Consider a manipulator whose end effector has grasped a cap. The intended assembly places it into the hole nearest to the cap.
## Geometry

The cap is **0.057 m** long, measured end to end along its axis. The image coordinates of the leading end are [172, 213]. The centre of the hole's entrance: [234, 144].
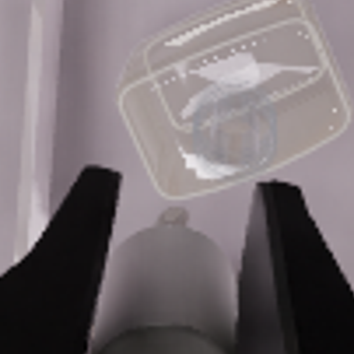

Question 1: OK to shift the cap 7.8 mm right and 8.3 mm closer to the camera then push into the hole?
Yes. It's already straight, so go ahead.
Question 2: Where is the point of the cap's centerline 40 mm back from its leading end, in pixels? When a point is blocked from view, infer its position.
[166, 330]
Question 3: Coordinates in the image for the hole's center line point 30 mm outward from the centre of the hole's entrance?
[235, 219]
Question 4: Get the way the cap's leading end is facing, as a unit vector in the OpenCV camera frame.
[-0.06, -0.20, 0.98]
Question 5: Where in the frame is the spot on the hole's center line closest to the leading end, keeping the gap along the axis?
[235, 154]
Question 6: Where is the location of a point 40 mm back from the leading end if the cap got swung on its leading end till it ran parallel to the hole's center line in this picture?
[160, 333]
